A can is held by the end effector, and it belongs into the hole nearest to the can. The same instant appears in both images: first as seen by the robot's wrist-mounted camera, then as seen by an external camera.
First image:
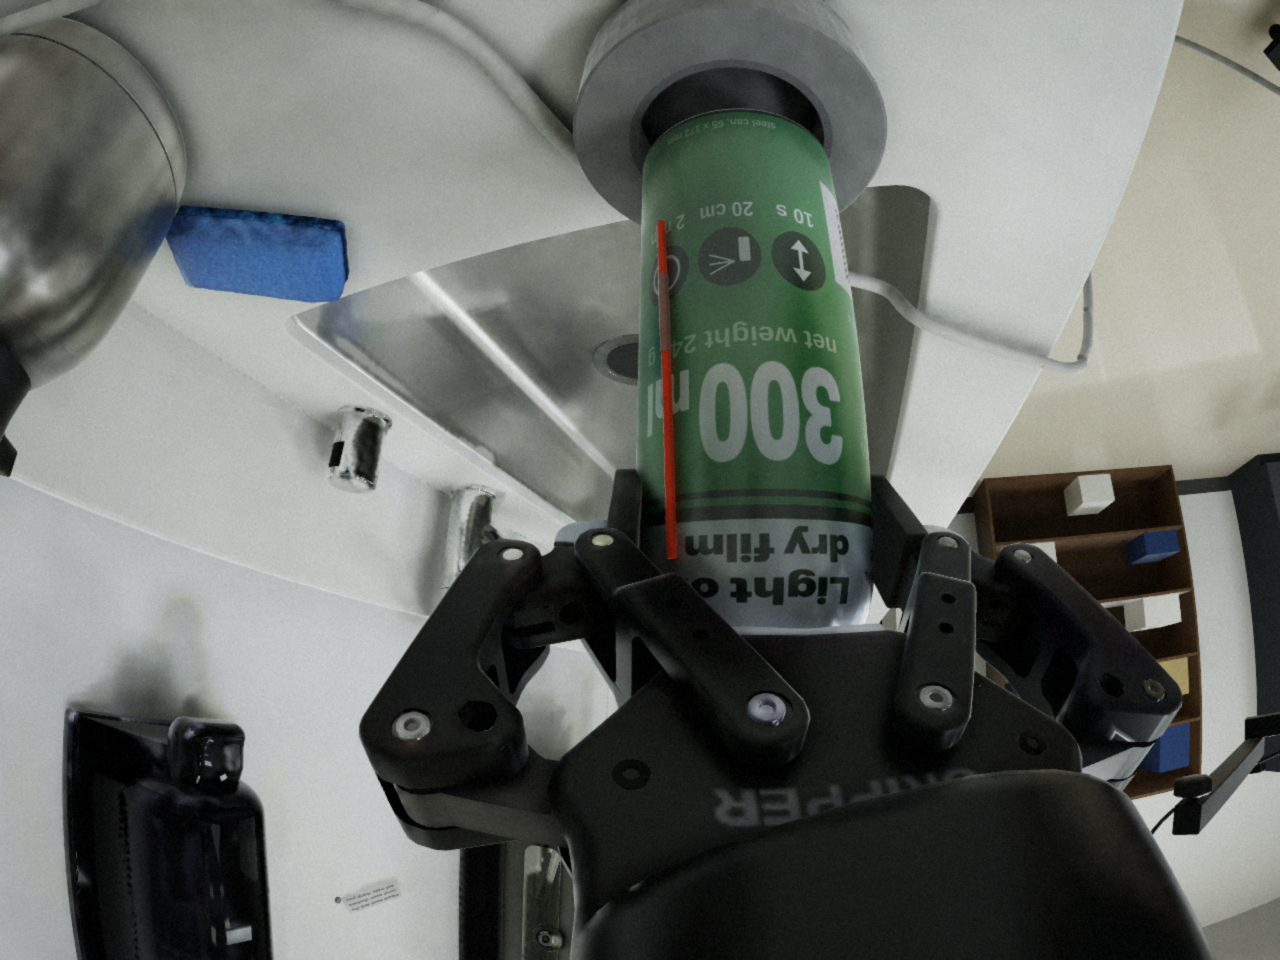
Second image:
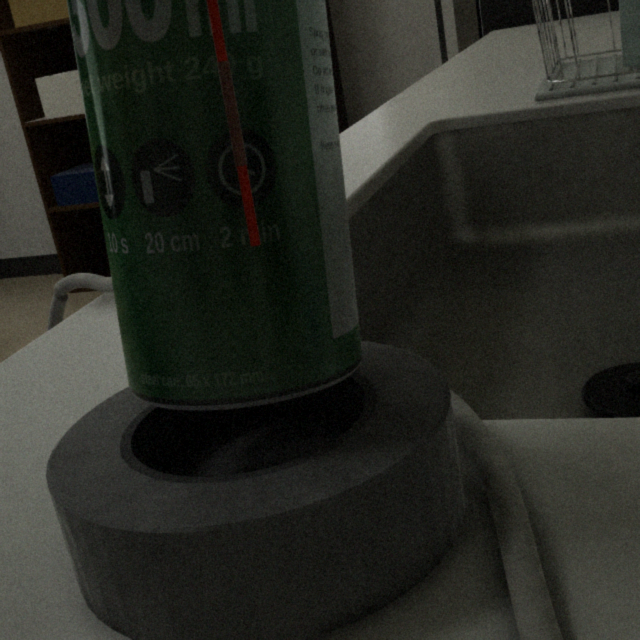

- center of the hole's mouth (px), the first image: (731, 144)
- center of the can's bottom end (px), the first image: (736, 170)
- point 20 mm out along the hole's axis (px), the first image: (734, 179)
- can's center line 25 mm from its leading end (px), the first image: (740, 224)
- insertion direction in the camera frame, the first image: [0.05, -0.94, 0.34]
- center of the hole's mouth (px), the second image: (248, 415)
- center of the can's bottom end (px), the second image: (248, 377)
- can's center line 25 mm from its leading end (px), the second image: (236, 290)
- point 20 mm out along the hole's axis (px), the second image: (234, 350)
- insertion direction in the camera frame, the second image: [0.17, 0.93, 0.33]
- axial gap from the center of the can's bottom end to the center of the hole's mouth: 9 mm
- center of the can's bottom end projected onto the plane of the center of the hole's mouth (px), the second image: (254, 407)
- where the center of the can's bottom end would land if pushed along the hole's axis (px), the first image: (734, 154)
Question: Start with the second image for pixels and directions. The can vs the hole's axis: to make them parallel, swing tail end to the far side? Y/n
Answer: no
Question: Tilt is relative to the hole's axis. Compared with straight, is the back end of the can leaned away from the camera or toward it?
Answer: Away from the camera
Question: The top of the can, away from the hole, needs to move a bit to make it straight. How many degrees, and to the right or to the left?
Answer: 4.4° to the left
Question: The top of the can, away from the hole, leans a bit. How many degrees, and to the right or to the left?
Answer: 4.4° to the right
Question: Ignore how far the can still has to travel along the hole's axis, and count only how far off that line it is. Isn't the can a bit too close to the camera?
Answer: No
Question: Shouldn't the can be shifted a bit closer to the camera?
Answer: Yes
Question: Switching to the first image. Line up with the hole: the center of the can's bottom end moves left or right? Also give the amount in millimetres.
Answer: 1 mm left
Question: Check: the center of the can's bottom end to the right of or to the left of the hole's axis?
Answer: right
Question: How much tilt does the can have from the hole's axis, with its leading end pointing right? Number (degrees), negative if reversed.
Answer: -0.2
